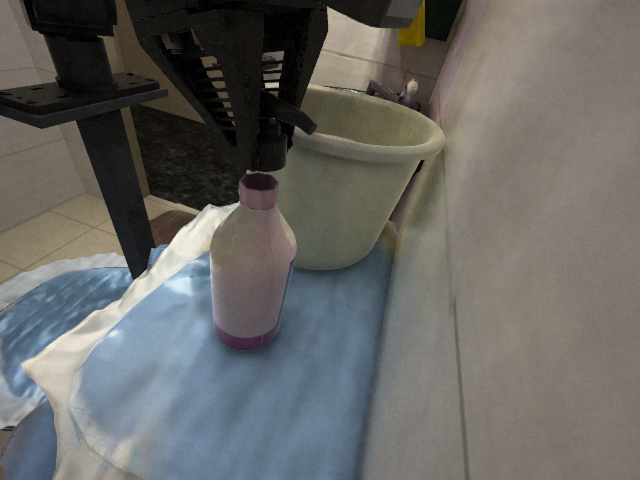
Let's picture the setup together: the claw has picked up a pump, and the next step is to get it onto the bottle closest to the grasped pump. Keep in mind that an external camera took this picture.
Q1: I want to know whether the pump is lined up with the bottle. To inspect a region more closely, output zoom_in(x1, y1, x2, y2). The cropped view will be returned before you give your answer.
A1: zoom_in(180, 40, 360, 220)
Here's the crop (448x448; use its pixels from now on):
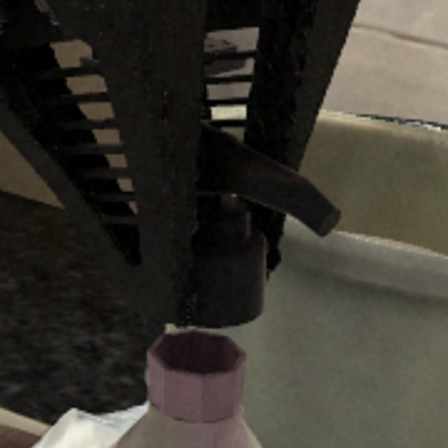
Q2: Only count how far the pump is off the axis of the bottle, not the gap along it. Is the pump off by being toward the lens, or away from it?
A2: Away from the lens, 7.0 mm.
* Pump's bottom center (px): (205, 301)
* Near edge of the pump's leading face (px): (204, 329)
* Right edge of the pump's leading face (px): (264, 304)
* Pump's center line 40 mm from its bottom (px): (205, 135)
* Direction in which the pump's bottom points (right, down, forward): [-0.13, 0.75, 0.65]
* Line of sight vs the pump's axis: 64°
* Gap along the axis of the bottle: 11.2 mm
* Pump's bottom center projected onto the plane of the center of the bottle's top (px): (203, 339)
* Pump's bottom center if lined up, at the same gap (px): (199, 312)
